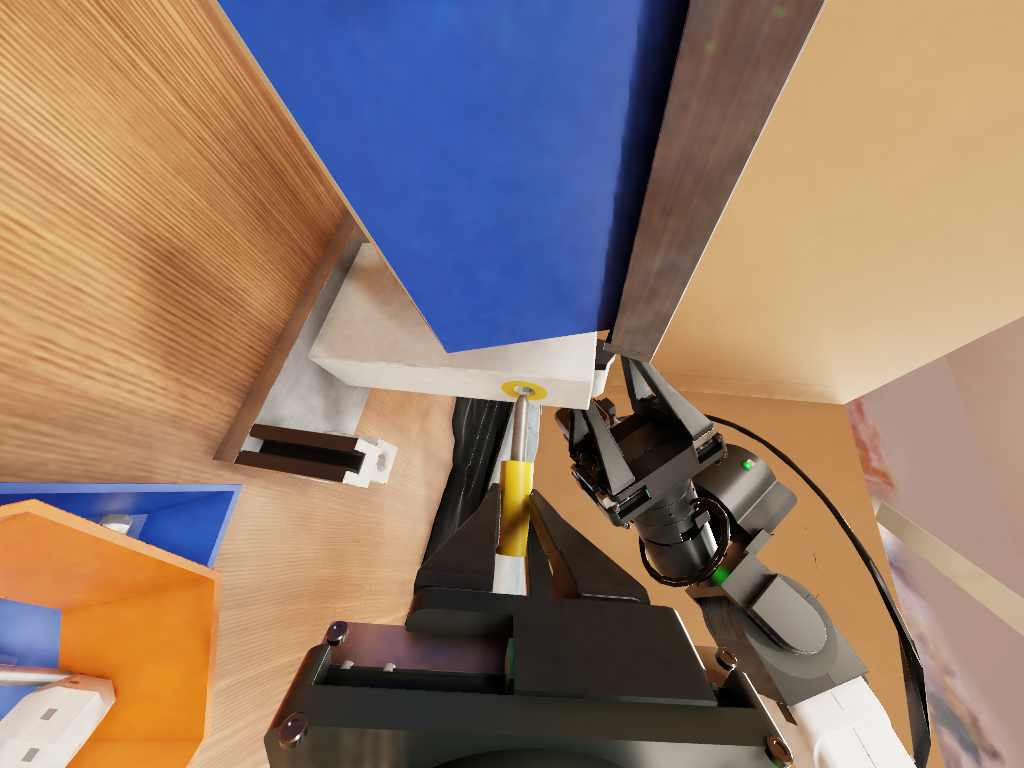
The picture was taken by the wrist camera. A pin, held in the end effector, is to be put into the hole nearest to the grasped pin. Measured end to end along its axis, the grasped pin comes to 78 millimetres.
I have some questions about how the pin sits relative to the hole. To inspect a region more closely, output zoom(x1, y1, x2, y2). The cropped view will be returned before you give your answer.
zoom(460, 380, 560, 480)
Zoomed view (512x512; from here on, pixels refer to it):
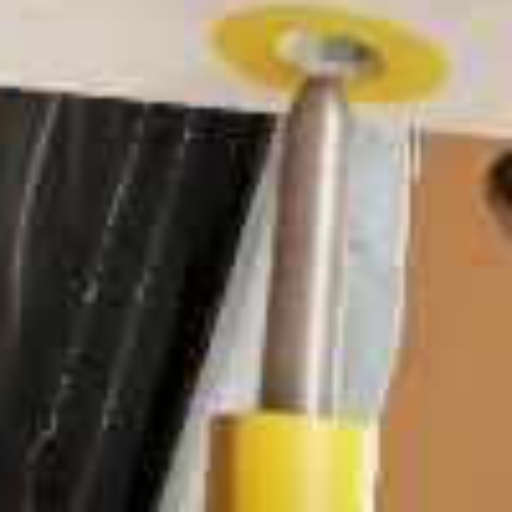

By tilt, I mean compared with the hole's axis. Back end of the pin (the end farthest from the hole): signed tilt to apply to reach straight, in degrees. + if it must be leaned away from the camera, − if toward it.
-3.2°

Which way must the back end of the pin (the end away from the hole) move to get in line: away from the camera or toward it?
Toward it

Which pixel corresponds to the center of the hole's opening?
(329, 56)

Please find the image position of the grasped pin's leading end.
(323, 79)

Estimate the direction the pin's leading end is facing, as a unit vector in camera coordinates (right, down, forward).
[0.09, -0.94, 0.34]

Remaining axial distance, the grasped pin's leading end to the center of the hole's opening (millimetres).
2.9 mm

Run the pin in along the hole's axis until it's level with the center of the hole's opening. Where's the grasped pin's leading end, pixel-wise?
(327, 55)

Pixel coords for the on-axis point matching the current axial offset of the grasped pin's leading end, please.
(325, 80)

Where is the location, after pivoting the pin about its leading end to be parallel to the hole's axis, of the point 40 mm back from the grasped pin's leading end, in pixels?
(261, 455)
